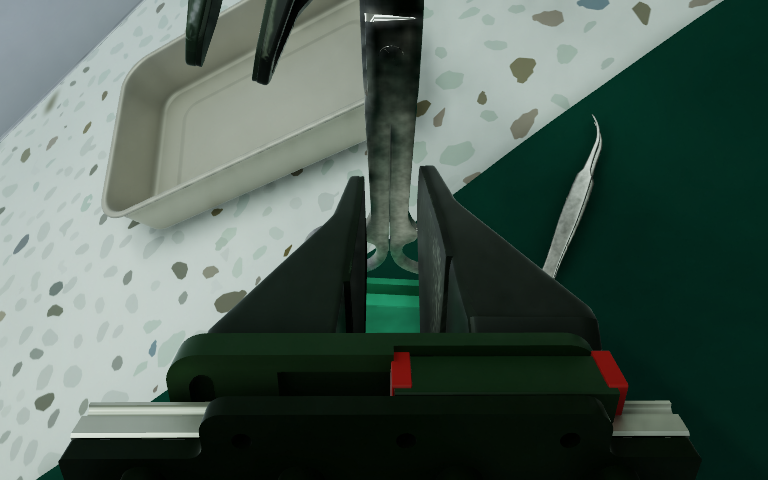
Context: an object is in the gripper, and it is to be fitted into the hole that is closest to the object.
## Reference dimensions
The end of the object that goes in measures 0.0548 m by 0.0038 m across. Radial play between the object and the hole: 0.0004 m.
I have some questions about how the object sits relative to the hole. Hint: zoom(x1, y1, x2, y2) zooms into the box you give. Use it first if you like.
zoom(210, 0, 650, 440)
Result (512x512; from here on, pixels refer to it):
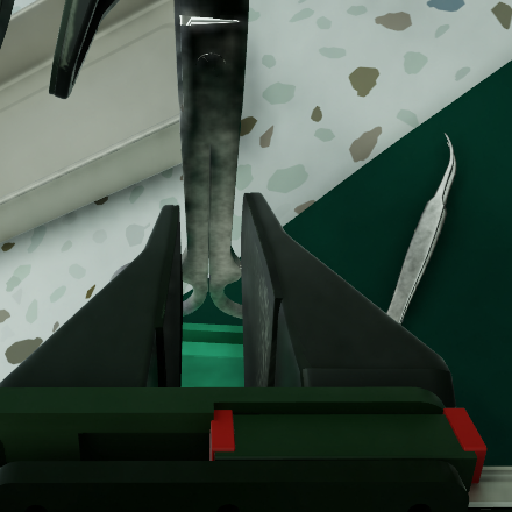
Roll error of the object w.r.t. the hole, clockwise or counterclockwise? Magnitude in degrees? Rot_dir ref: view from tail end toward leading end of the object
1 degree counterclockwise
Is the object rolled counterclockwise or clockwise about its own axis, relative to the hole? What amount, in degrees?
1 degree counterclockwise
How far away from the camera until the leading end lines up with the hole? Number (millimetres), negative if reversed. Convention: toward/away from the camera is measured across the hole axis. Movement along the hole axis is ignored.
-1.4
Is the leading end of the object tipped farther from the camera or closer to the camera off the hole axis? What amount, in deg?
11 degrees farther
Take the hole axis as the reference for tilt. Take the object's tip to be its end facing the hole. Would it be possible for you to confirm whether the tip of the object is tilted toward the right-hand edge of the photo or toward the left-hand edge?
It is tilted toward the right-hand edge.
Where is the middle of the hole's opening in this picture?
x=214, y=337
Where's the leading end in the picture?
x=208, y=316
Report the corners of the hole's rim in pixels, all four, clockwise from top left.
x=122, y=326, x=306, y=335, x=307, y=347, x=120, y=338
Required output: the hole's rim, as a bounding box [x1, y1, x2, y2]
[120, 326, 307, 347]
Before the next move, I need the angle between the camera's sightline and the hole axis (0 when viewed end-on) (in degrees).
39
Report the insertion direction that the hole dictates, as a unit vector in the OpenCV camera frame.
[-0.06, 0.69, 0.72]
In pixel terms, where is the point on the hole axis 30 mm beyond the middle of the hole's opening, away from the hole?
x=222, y=266
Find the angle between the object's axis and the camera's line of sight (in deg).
30
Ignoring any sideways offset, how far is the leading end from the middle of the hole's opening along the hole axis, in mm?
7.4 mm
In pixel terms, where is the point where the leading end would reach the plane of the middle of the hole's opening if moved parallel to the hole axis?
x=207, y=332
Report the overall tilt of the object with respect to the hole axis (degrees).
11
